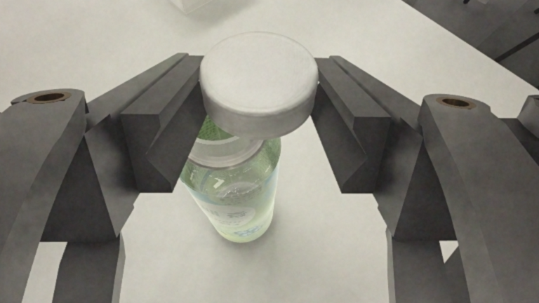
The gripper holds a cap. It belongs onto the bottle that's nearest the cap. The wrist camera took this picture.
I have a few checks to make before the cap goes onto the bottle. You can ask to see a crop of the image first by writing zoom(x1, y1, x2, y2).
zoom(130, 0, 420, 290)
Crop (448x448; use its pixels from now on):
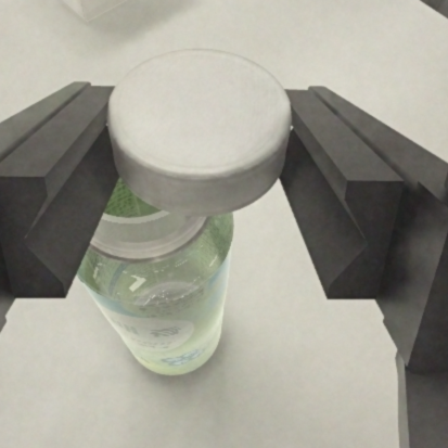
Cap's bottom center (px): (200, 146)
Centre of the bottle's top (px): (133, 162)
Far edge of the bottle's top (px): (128, 108)
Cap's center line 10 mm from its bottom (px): (200, 114)
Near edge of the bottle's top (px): (139, 223)
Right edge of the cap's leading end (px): (283, 138)
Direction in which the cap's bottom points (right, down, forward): [-0.03, 0.52, 0.85]
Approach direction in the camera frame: [-0.03, 0.43, 0.90]
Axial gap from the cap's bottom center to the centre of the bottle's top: 8 mm
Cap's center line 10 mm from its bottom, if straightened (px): (199, 118)
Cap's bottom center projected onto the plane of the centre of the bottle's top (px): (200, 164)
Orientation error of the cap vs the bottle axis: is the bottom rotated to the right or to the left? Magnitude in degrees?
Left, 1 degree
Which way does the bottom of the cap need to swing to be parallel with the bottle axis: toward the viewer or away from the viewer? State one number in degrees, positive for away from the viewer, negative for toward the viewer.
6
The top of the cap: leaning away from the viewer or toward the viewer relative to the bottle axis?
Away
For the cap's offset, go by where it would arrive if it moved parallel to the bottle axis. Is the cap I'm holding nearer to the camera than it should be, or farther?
It's nearer than it should be.
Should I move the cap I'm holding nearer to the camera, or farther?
I should move it farther.
